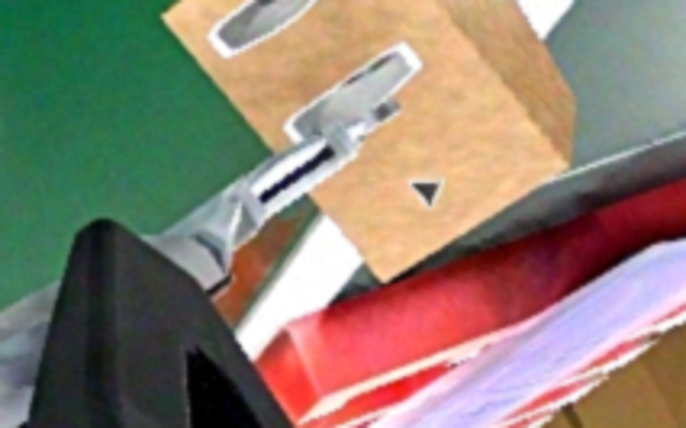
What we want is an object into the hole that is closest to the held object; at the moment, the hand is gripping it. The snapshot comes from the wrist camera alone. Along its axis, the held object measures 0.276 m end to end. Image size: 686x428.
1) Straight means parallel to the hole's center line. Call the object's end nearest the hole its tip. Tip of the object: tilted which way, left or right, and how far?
10° to the right
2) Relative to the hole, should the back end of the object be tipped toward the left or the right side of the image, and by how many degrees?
Toward the right side, 10 degrees
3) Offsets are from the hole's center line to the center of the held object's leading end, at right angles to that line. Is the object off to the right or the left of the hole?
It's off to the right.
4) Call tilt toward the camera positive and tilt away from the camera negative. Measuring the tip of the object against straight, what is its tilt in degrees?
-12°
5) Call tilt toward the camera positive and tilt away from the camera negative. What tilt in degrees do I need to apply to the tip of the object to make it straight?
+12°
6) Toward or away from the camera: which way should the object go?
Toward the camera
